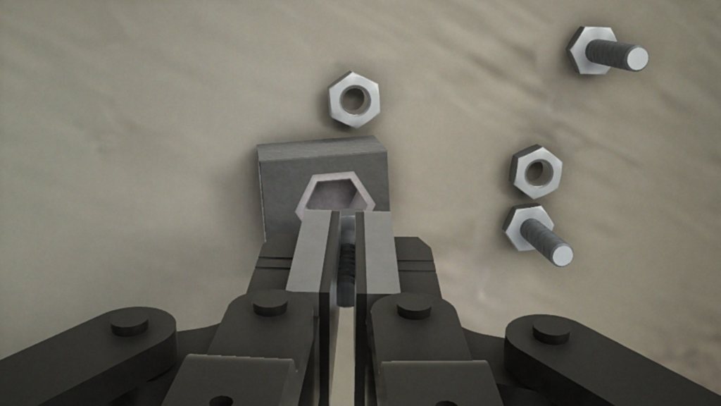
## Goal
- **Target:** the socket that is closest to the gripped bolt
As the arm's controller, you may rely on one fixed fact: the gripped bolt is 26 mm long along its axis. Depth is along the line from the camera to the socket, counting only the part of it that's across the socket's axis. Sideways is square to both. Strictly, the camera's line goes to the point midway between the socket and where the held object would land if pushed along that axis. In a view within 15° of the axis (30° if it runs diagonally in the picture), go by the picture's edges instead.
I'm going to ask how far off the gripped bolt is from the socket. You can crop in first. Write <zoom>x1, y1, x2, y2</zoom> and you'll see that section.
<zoom>230, 150, 400, 320</zoom>
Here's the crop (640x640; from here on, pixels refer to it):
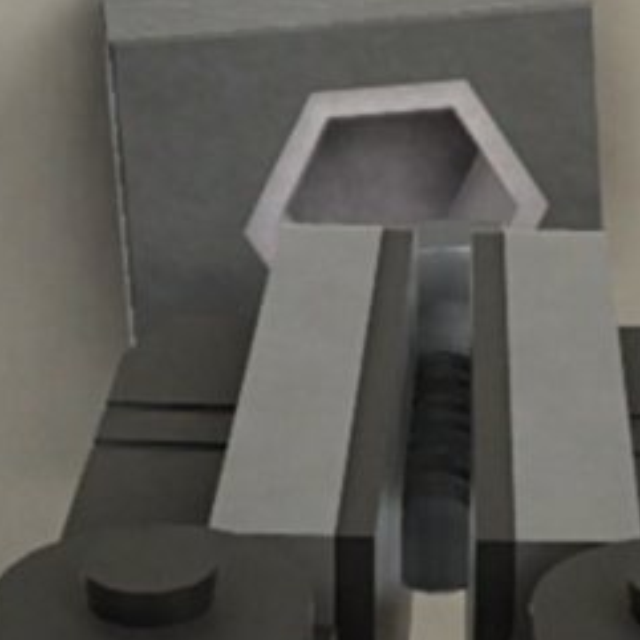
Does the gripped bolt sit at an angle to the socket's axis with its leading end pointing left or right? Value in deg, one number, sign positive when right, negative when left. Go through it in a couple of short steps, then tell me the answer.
Leading end at (446, 317)
20 mm back along its center line: (439, 482)
If it were straight, that would be at (501, 436)
The difference has a component of 75.9 px left
At about 20.46 px/mm, that's 75.9 / 20.46 = 3.7 mm
Its rear end leans asin(3.7 / 20) = 11° that way, so its leading end points right
Final answer: +11
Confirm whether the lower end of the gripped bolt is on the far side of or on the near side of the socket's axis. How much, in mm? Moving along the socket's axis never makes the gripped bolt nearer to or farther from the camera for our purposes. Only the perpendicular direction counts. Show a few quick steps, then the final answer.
Leading end at (446, 317), socket at (396, 218)
Gap along the axis ≈ 20.9 mm
Pushed straight in, it lands at (401, 218)
Its miss has a component of 1.9 px to the far side
Scale that way ≈ 15.63 px/mm
Offset = 1.9 / 15.63 = 0.1 mm
Final answer: 0.1 mm to the far side
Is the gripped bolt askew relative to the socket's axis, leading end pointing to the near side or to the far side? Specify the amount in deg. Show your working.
Leading end at (446, 317)
20 mm back along its center line: (439, 482)
If it were straight, that would be at (501, 436)
The difference has a component of 18.3 px to the far side
At about 19.12 px/mm, that's 18.3 / 19.12 = 1.0 mm
Its rear end leans asin(1.0 / 20) = 3° that way, so its leading end points to the near side
Final answer: 3° to the near side
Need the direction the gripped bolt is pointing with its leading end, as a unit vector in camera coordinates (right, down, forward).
[0.01, -0.37, 0.93]
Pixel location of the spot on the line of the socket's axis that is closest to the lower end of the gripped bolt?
(442, 317)
